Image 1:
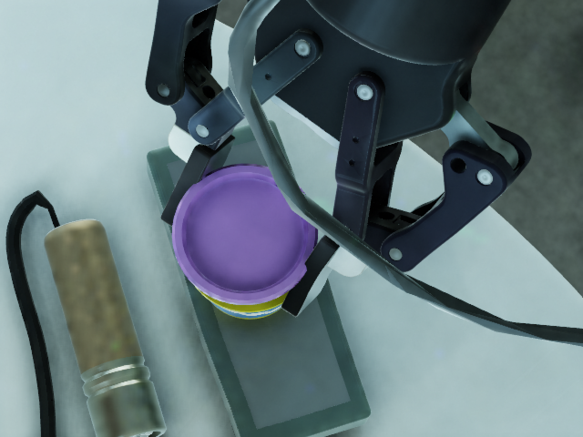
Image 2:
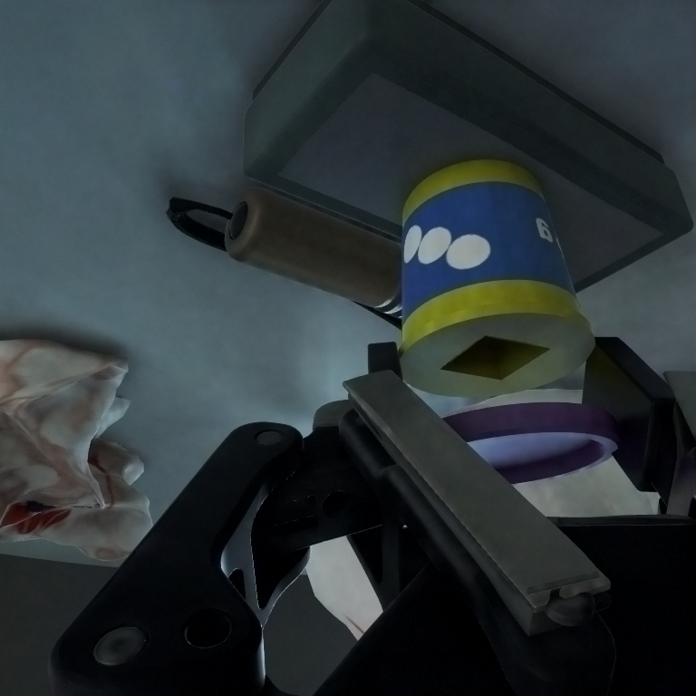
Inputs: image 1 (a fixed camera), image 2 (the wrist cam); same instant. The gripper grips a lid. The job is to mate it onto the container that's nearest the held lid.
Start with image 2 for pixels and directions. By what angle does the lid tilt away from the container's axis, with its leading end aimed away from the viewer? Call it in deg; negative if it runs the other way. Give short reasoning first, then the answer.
If it were straight, the lid would be seen about 72° from end-on
It's seen about 75° from end-on
Its tail end leans 75 - 72 = 3° away from the viewer, so its leading end points toward the viewer
=> -3

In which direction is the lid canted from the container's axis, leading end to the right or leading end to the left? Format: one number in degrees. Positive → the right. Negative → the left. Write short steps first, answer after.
Leading end at (500, 439)
10 mm back along its center line: (507, 481)
If it were straight, that would be at (506, 481)
The difference has a component of 1.0 px to the right
At about 4.47 px/mm, that's 1.0 / 4.47 = 0.2 mm
Its tail end leans asin(0.2 / 10) = 1° that way, so its leading end points to the left
=> -1

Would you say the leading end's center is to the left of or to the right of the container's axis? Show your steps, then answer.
Leading end at (500, 439), container at (494, 360)
Gap along the axis ≈ 20.1 mm
Pushed straight on, it lands at (489, 362)
Its miss has a component of 4.6 px to the left
Scale that way ≈ 4.12 px/mm
Offset = 4.6 / 4.12 = 1.1 mm
=> left
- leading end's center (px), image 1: (245, 235)
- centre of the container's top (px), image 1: (248, 248)
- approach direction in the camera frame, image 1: [-0.02, 0.24, 0.97]
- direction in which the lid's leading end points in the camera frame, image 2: [-0.07, -0.91, 0.41]
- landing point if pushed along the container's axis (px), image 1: (245, 248)
